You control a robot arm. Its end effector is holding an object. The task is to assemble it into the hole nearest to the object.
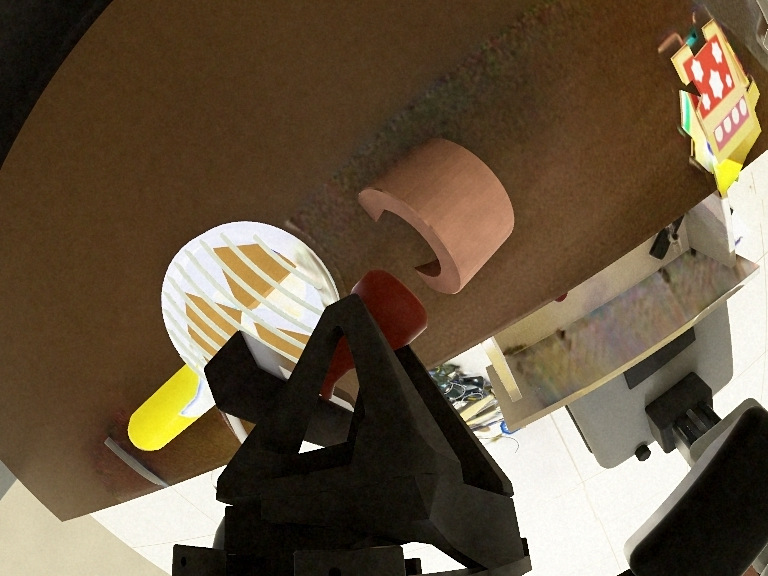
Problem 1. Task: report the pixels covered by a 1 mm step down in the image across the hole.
2.6
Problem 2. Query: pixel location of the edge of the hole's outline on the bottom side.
(438, 276)
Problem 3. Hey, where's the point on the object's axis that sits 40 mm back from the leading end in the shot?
(335, 362)
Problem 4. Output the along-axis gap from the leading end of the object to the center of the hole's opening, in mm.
11.4 mm
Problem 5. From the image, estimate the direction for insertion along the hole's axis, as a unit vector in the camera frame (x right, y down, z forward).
[0.69, -0.69, 0.22]
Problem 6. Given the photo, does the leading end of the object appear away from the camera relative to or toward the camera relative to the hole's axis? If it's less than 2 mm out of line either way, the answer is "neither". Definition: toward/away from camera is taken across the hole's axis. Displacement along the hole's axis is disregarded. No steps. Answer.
Away
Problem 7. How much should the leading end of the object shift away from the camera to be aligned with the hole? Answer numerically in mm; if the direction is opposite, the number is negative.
-6.0
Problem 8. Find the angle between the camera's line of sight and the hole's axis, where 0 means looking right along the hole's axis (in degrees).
70.3°
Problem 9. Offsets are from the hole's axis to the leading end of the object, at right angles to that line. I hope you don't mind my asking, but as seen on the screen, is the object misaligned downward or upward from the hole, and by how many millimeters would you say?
Downward, 12.6 mm
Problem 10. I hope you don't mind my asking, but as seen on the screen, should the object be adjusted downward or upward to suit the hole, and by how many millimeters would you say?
Upward, 12.6 mm
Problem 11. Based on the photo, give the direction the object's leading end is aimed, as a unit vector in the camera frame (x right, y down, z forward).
[0.70, -0.71, 0.06]
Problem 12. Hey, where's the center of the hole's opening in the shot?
(406, 244)
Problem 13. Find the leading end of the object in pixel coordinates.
(406, 289)
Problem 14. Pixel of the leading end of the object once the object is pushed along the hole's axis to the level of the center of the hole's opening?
(425, 270)
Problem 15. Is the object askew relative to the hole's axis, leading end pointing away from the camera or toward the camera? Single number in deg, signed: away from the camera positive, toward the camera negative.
-8.9
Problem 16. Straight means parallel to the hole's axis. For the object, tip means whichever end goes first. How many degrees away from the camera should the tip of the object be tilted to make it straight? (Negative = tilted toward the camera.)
8.9°
